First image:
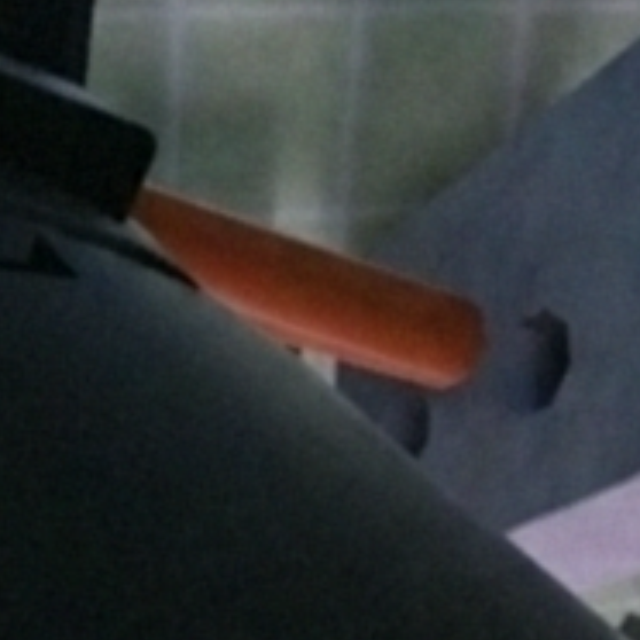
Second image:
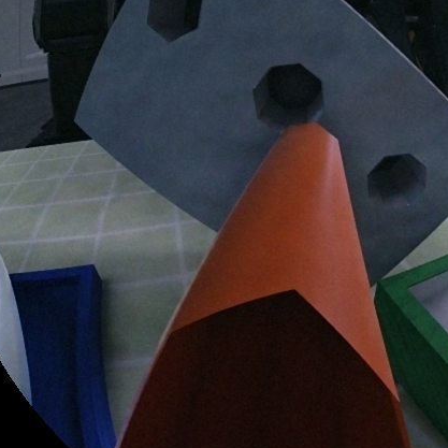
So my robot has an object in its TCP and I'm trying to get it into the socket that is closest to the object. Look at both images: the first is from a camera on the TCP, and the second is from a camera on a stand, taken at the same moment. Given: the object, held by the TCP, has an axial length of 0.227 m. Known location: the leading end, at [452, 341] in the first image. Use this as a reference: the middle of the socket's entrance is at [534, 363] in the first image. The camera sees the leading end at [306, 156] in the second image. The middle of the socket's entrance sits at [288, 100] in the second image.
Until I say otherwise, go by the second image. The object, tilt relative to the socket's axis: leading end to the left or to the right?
Right
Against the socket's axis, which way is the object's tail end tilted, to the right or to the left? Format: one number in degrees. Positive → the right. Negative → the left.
-4
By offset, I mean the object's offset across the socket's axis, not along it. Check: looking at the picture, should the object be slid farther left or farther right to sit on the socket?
Farther left
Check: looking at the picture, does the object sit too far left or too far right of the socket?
Too far right
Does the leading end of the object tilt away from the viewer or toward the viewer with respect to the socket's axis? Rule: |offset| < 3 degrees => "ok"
Away
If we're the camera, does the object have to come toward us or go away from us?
toward us
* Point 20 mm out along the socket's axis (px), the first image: [442, 334]
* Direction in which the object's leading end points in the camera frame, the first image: [0.81, 0.33, 0.48]
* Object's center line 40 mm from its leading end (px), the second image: [289, 247]
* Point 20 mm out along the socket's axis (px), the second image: [281, 123]
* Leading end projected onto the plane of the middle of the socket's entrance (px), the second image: [306, 141]
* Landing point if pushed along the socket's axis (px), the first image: [494, 354]
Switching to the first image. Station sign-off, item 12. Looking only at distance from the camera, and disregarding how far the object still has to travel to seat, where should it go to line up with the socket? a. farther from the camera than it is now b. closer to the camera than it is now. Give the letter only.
b
